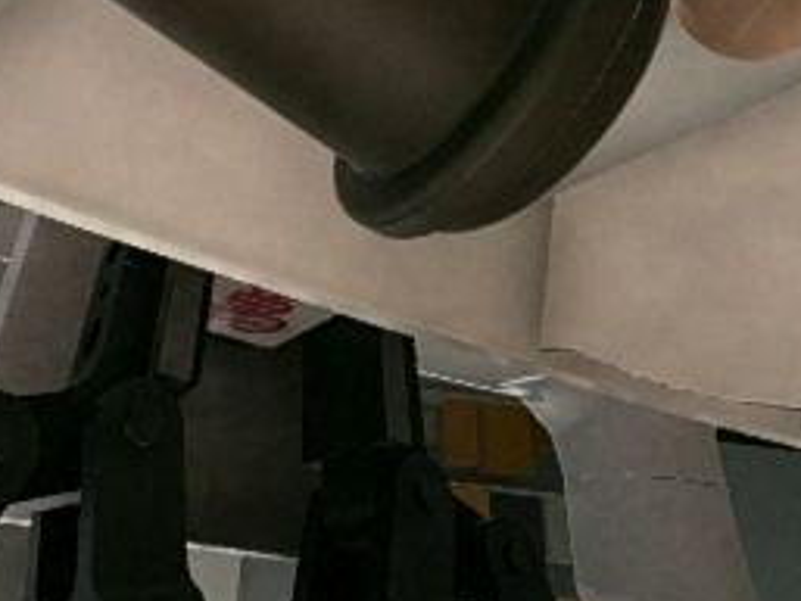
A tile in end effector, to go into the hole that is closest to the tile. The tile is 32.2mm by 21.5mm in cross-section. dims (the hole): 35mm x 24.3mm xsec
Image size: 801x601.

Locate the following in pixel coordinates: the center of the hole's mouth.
(213, 282)
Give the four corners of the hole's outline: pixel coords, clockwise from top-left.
(150, 209), (287, 252), (276, 355), (125, 317)
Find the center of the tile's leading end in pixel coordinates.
(213, 284)
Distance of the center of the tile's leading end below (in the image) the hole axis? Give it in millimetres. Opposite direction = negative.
1
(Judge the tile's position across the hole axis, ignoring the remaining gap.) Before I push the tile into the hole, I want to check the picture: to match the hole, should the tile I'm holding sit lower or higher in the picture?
higher
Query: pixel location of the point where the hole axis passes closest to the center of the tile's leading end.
(217, 279)
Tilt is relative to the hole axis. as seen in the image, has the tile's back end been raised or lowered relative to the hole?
it's been raised.
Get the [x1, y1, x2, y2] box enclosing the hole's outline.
[125, 209, 287, 355]
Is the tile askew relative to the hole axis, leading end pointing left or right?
left
